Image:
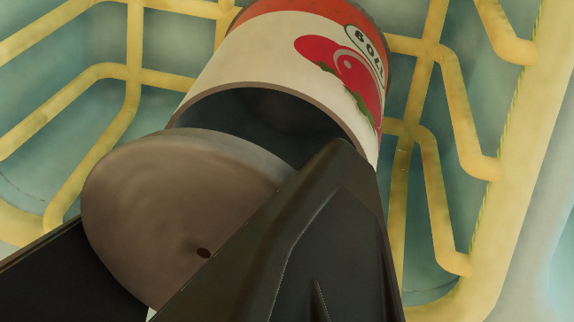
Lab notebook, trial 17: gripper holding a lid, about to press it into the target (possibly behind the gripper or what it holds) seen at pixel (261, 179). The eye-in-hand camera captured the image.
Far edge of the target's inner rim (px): (231, 252)
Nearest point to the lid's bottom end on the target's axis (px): (235, 247)
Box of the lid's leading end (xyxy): [110, 127, 337, 302]
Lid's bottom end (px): (218, 221)
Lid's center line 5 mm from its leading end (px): (209, 242)

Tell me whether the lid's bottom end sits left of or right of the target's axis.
Left

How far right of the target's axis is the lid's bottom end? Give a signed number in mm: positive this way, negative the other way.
-4.5

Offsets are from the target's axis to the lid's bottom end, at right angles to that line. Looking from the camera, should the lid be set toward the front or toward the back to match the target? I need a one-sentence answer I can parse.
It should be set toward the back.

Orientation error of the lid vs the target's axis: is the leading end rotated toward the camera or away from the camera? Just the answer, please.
Toward
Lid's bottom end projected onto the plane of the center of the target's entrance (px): (247, 155)
